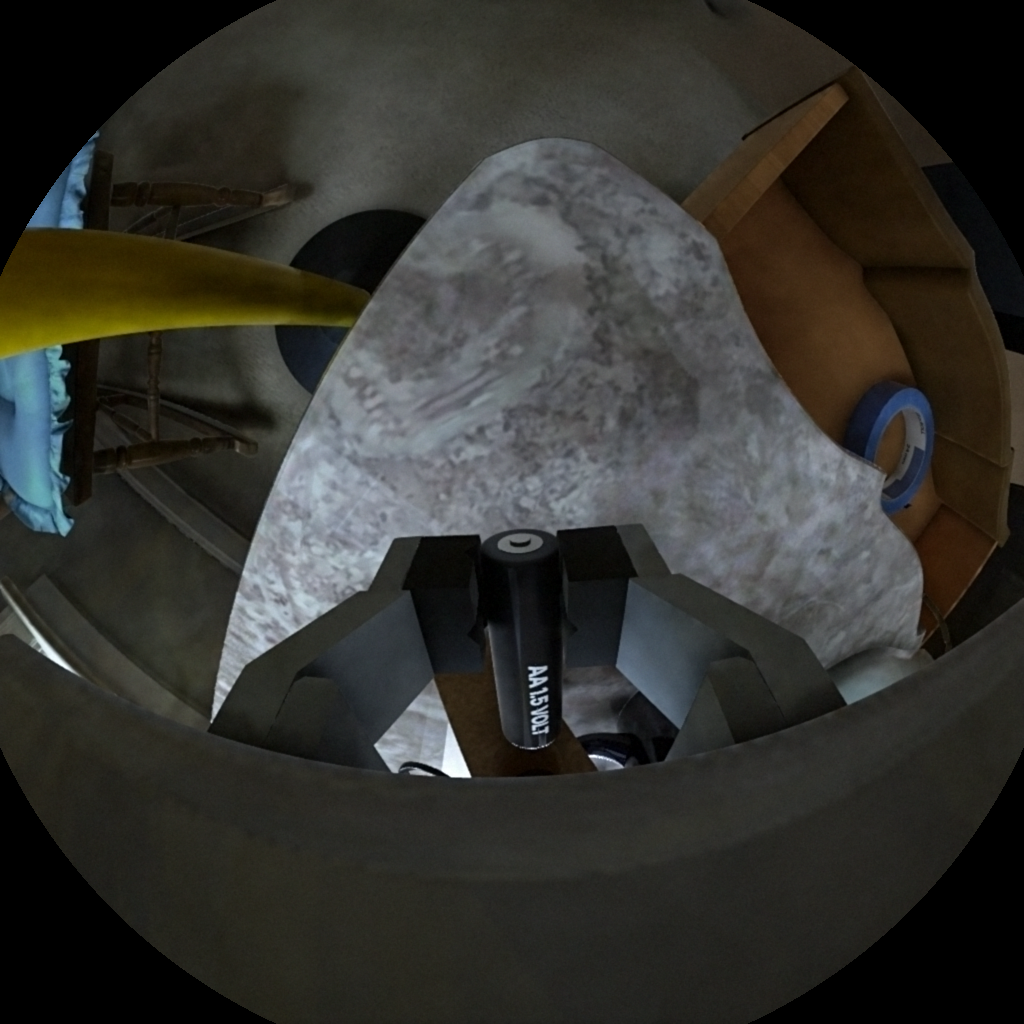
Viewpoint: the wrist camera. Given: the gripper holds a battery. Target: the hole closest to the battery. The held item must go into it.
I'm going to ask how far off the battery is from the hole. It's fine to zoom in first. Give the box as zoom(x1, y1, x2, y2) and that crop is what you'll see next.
zoom(380, 570, 690, 880)
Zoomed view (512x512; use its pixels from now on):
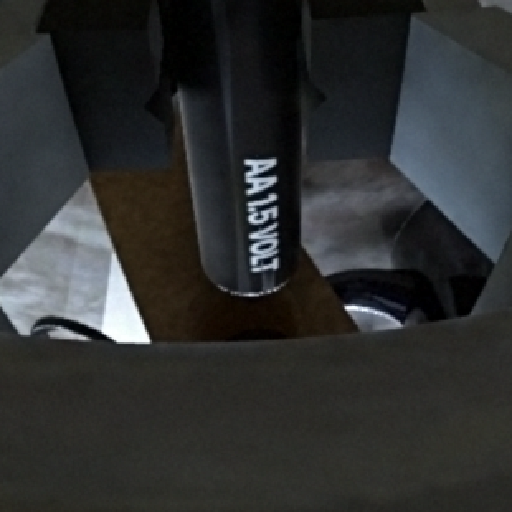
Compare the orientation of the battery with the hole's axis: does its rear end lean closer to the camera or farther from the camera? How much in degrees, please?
4° farther
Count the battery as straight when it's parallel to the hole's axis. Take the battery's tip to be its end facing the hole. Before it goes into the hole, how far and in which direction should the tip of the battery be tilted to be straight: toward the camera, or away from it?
4° away from the camera
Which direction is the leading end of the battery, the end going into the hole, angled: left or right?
left
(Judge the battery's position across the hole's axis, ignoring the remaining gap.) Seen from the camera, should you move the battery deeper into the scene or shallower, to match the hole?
Shallower
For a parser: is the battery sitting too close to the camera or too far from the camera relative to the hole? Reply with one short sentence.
It is too far from the camera.
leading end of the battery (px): (251, 259)
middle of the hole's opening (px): (241, 319)
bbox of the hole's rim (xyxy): [184, 272, 299, 370]
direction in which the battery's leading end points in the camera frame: [0.07, 0.93, 0.35]
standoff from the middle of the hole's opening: 9.9 mm
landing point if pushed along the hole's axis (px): (258, 291)
